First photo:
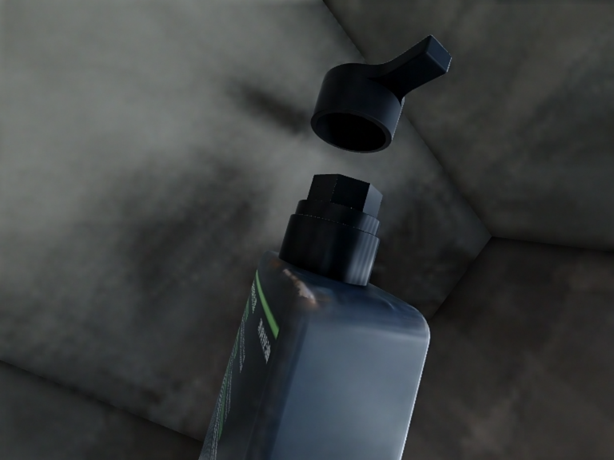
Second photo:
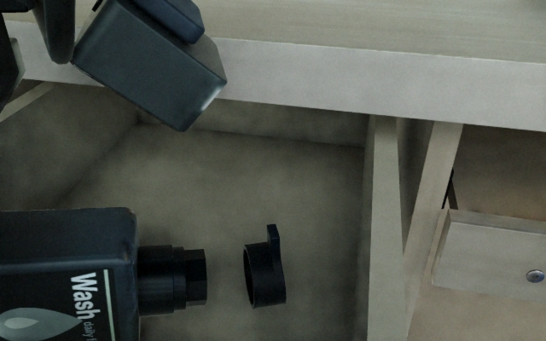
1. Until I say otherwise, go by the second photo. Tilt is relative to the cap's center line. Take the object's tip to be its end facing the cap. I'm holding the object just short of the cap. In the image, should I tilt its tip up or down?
Up
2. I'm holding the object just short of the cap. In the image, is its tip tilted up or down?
Down
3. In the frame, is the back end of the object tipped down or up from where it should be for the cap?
up
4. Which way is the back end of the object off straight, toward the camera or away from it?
Toward the camera, by 3°.
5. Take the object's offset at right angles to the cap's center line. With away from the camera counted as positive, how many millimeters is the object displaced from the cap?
-6.0 mm
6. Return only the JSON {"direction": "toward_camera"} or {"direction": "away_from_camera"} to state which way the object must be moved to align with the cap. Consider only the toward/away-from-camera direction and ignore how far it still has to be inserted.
{"direction": "away_from_camera"}
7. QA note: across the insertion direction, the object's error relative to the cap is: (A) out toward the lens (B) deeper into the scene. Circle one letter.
A
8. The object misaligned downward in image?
No
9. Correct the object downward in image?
Yes
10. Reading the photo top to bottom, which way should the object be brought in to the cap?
Toward the bottom
